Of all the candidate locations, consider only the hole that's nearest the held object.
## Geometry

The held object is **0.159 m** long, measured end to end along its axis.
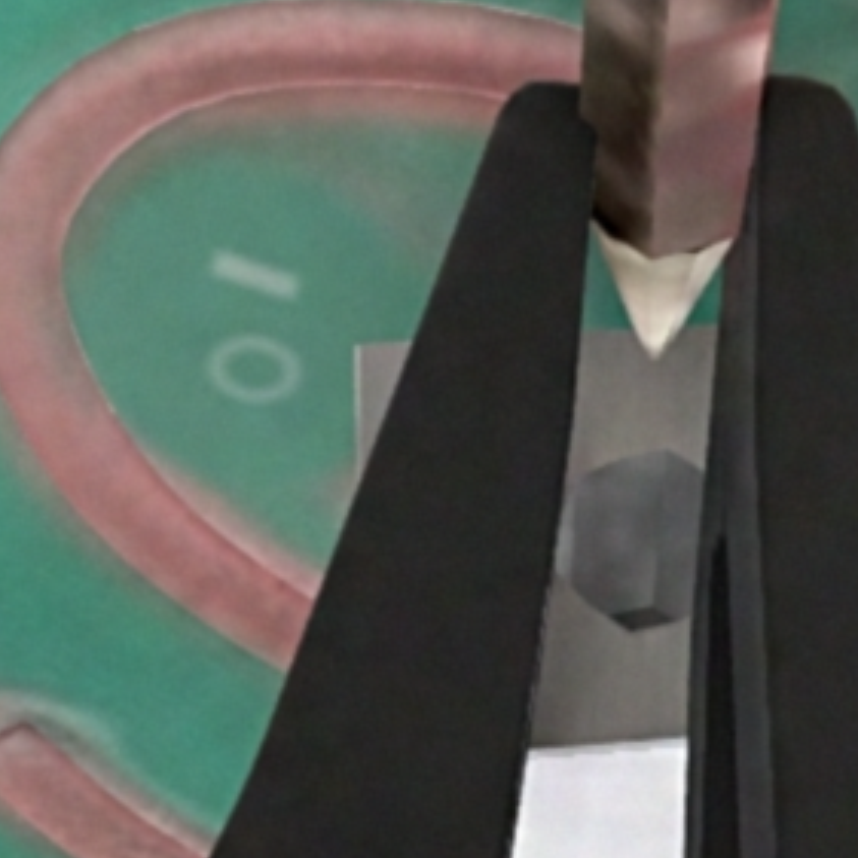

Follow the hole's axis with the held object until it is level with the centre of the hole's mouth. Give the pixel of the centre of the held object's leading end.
(643, 487)
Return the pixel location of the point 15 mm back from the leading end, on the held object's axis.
(672, 133)
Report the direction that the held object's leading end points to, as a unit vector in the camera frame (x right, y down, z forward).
[-0.11, 0.65, 0.75]
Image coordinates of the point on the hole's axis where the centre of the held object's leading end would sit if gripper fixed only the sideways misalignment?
(661, 406)
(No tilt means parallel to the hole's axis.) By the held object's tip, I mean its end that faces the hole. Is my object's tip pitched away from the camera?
No.
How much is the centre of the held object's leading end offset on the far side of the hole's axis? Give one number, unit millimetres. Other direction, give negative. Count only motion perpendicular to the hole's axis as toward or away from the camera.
+3
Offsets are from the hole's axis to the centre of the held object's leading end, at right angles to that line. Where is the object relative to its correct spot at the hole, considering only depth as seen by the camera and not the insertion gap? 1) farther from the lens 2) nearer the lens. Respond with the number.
1
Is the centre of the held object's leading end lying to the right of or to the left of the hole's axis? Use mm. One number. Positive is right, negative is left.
-1
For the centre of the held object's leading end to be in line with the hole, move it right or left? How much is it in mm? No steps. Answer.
right, 1 mm
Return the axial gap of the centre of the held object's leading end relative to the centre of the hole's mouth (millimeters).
14 mm
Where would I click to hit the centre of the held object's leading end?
(654, 351)
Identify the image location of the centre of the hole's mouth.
(649, 538)
